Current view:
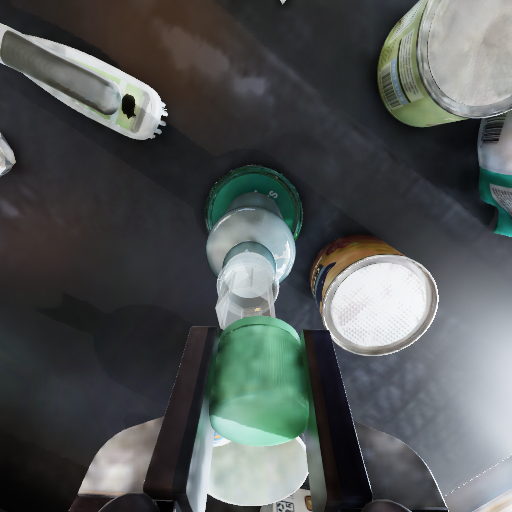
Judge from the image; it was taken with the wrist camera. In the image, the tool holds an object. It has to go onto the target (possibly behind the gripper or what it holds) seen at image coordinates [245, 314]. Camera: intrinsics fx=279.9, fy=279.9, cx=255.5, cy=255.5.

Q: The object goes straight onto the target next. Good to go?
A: No. Tilt the object's back end 12 deg closer to the camera, pivoting on its leading end. Move the object 4.8 mm left and 4.3 mm closer to the camera. Then push it straight on.

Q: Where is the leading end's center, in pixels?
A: (259, 345)

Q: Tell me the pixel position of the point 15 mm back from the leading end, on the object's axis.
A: (259, 391)

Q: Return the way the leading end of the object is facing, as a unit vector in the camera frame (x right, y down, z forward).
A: [0.01, -0.52, 0.86]

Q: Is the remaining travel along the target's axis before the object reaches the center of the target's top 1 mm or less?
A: no

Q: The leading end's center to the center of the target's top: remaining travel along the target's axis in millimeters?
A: 10.9 mm

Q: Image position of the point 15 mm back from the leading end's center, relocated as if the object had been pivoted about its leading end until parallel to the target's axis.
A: (259, 382)

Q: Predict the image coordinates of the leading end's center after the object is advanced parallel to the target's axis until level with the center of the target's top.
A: (259, 325)
